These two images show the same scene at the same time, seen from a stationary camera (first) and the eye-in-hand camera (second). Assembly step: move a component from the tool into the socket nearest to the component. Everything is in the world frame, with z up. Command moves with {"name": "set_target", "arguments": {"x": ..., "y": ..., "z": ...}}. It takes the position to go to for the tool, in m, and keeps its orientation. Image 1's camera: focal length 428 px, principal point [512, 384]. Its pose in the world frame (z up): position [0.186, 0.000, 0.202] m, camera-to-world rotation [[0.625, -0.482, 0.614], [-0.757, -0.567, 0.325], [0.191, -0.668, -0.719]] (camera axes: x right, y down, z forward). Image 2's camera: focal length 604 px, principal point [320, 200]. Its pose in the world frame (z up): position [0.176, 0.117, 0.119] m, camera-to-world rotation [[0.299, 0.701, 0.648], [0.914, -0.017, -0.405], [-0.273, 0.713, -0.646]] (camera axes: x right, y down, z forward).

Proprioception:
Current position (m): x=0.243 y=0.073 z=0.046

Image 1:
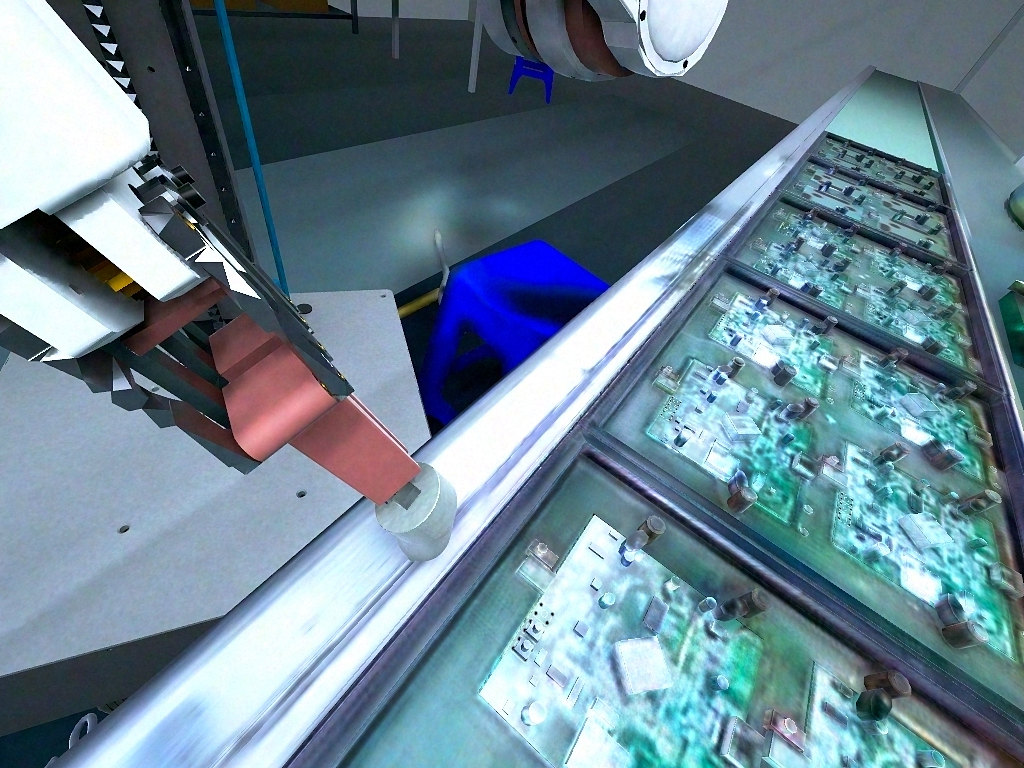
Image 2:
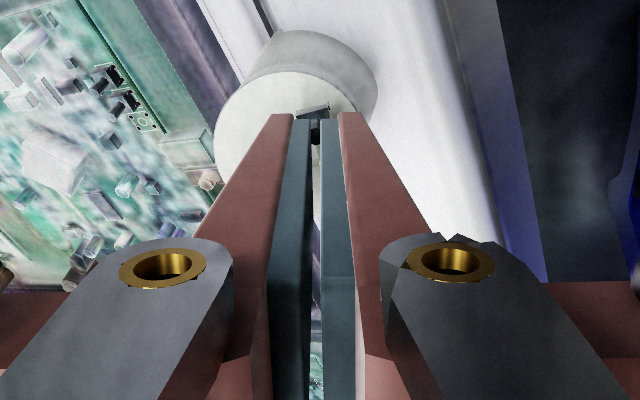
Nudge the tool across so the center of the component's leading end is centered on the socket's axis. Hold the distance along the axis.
{"name": "set_target", "arguments": {"x": 0.247, "y": 0.067, "z": 0.050}}
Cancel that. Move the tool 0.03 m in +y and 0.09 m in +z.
{"name": "set_target", "arguments": {"x": 0.243, "y": 0.103, "z": 0.136}}
